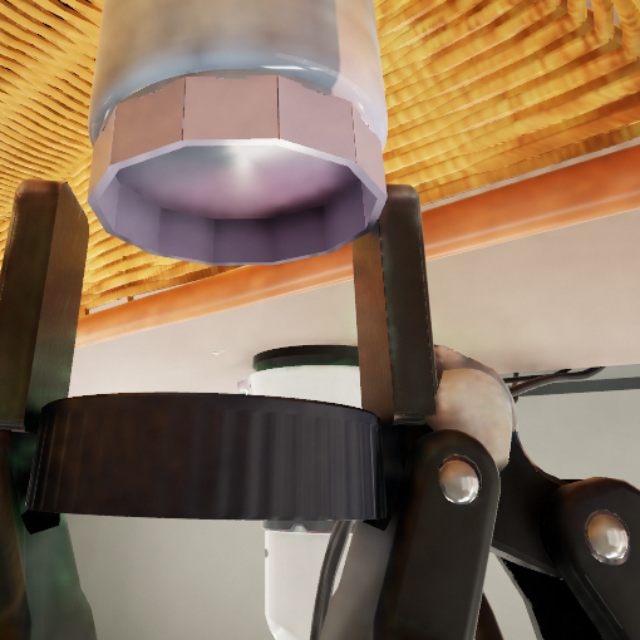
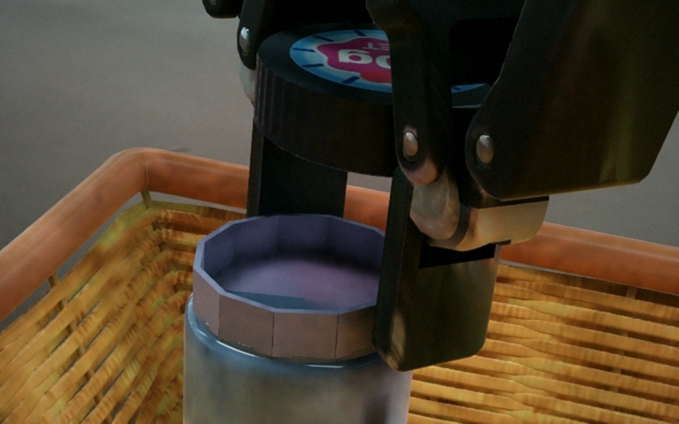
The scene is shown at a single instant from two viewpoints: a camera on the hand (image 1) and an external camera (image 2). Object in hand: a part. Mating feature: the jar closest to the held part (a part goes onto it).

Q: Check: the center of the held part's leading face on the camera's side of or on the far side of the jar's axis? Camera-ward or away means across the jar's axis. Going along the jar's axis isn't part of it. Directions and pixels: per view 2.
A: far side
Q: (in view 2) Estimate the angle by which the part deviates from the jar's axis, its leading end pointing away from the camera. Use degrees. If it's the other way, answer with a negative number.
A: +1
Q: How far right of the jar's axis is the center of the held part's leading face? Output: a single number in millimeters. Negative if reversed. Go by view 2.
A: +14
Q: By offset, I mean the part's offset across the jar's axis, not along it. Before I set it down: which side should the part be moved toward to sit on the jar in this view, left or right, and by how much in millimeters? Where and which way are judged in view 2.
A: Left, 14 millimeters
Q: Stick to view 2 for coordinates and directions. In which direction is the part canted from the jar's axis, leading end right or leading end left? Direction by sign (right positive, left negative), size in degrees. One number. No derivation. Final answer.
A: -1
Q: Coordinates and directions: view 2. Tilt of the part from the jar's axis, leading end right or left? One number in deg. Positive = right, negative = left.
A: -1
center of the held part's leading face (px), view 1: (213, 415)
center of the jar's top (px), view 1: (238, 216)
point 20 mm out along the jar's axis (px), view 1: (236, 344)
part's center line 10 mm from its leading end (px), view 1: (210, 485)
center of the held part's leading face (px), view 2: (385, 125)
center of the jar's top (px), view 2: (305, 258)
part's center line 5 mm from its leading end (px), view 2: (388, 101)
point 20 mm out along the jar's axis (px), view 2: (311, 167)
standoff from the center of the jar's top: 28 mm
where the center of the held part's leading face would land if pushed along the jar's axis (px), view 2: (373, 253)
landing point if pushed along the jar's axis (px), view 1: (218, 250)
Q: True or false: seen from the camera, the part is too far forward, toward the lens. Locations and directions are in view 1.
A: False
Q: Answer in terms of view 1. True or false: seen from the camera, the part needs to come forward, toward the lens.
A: True
